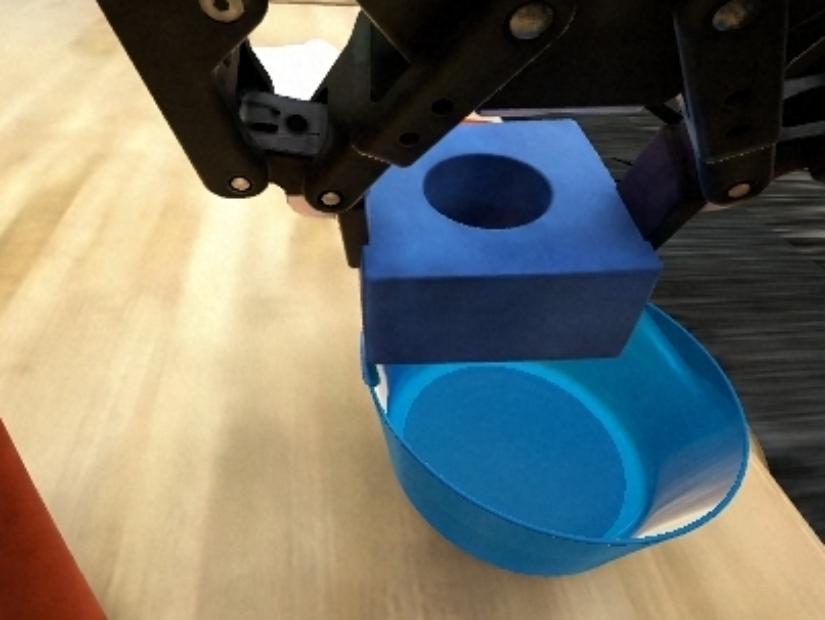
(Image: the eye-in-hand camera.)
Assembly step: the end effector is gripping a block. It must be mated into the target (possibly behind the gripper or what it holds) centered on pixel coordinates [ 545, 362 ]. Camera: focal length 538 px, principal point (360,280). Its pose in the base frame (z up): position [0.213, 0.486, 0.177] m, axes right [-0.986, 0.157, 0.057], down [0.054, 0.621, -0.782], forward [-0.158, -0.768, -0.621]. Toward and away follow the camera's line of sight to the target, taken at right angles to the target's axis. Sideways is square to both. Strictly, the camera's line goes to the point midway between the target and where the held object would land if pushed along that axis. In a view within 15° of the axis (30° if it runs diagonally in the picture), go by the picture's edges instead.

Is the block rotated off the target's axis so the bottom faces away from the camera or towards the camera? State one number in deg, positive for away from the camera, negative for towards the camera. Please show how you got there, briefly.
If it were straight, the block would be seen about 54° from end-on
It's seen about 47° from end-on
Its top leans 54 - 47 = 7° towards the camera, so its bottom points away from the camera
So: 7
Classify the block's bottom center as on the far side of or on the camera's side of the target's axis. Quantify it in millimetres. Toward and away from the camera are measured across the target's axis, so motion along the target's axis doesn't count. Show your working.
Bottom at (470,275), target at (545,362)
Gap along the axis ≈ 15.7 mm
Pushed straight in, it lands at (462,309)
Its miss has a component of 26.1 px away from the camera
Scale that way ≈ 1.9 px/mm
Offset = 26.1 / 1.9 = 13.7 mm
So: far side, 13.7 mm
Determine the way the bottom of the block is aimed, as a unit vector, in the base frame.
[-0.10, -0.08, -0.99]
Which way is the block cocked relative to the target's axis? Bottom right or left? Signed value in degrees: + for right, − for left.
2
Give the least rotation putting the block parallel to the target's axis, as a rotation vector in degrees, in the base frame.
[5, -6, 0]
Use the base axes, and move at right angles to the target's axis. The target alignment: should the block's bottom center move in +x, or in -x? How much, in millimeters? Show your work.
Move right ≈ 31.6 mm, along [-0.85, 0.53, 0.00]
Move away from the camera ≈ -13.7 mm, along [-0.53, -0.85, 0.00]
x: 31.6 × -0.85 + -13.7 × -0.53 = -19.6 mm
So: -x, 19.6 mm
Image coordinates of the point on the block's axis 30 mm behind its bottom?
(481,204)
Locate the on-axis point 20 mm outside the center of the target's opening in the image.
(563,317)
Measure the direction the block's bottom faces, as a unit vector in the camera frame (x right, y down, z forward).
[0.03, 0.72, 0.70]
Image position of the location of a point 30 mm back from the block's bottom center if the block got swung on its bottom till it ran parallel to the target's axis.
(488,199)
